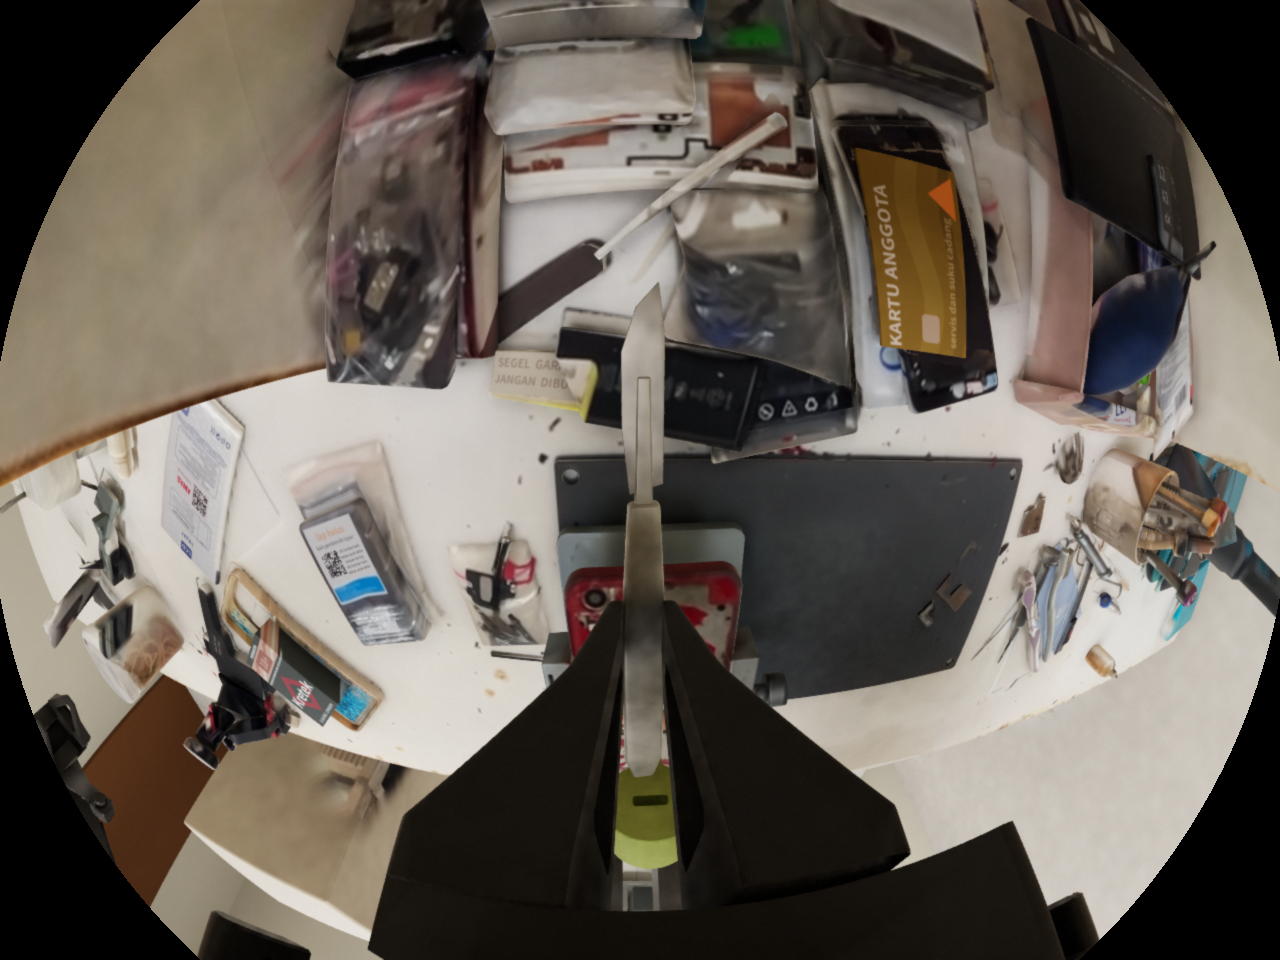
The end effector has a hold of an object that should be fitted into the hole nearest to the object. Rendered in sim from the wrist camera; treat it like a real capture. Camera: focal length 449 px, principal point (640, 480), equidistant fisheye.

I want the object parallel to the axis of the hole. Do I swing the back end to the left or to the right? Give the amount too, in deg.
0 deg
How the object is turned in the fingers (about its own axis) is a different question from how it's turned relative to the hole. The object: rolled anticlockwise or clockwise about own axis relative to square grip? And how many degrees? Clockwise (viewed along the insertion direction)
Anticlockwise, 8 deg
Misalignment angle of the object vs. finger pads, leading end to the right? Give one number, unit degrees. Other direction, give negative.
0
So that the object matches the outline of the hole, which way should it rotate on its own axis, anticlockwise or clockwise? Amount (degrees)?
Clockwise, 7 deg
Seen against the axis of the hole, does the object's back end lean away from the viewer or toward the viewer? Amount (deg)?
Away, 1 deg
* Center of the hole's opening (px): (650, 800)
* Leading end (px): (643, 773)
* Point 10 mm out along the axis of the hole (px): (650, 787)
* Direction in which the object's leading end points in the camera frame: [0.00, 0.94, 0.33]
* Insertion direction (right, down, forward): [0.01, 0.94, 0.34]
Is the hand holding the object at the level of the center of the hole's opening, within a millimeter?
No
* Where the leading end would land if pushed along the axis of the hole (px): (643, 800)
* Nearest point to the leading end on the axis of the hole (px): (650, 773)
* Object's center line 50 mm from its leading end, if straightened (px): (642, 675)
